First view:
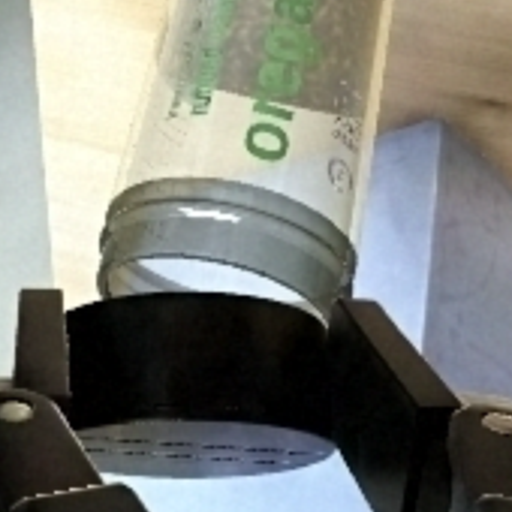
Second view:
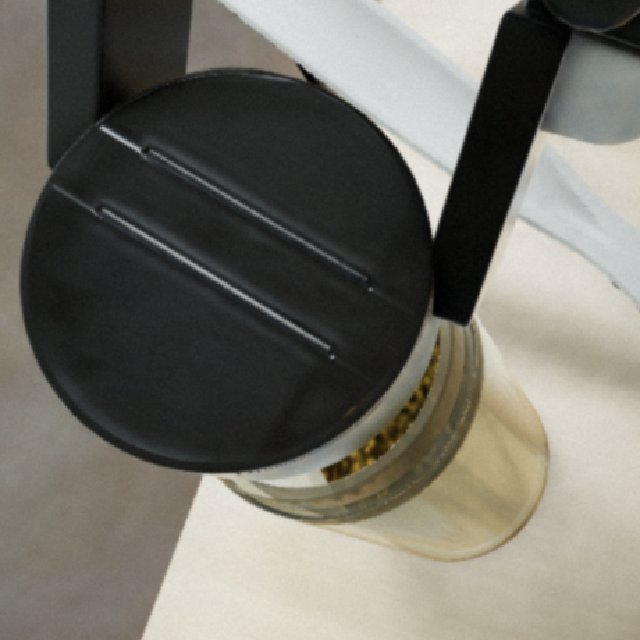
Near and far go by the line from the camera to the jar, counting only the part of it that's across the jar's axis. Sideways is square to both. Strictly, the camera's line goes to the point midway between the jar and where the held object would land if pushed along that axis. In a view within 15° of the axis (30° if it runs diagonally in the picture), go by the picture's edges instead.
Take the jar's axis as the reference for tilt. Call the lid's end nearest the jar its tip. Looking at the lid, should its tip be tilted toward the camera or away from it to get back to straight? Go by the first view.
away
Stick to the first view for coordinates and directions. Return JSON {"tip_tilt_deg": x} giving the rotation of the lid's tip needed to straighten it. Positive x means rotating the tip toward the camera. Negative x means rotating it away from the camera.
{"tip_tilt_deg": -4}
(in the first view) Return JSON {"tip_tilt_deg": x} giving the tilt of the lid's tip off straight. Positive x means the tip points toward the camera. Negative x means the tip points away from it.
{"tip_tilt_deg": 4}
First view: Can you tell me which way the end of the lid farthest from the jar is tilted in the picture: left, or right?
Right
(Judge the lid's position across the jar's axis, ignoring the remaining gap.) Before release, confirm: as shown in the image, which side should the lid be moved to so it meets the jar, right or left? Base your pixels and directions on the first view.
Right
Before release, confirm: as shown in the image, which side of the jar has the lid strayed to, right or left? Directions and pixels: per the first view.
Left
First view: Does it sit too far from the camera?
No.
